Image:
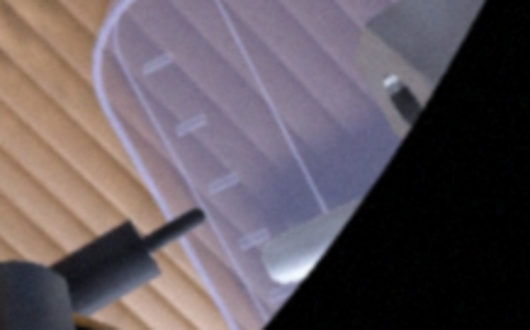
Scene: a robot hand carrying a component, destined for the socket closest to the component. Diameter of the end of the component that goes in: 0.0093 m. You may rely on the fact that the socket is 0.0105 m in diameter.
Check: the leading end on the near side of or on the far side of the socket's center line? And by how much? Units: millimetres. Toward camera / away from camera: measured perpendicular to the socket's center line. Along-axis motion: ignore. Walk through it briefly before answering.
Leading end at (204, 212), socket at (407, 105)
Gap along the axis ≈ 31.8 mm
Pushed straight in, it lands at (394, 87)
Its miss has a component of 0.4 px to the far side
Scale that way ≈ 2.13 px/mm
Offset = 0.4 / 2.13 = 0.2 mm
Answer: 0.2 mm to the far side
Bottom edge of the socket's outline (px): (428, 136)
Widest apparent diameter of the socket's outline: 74 px
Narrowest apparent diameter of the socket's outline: 22 px
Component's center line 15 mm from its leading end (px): (112, 266)
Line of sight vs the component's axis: 88 degrees
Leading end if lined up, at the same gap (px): (216, 229)
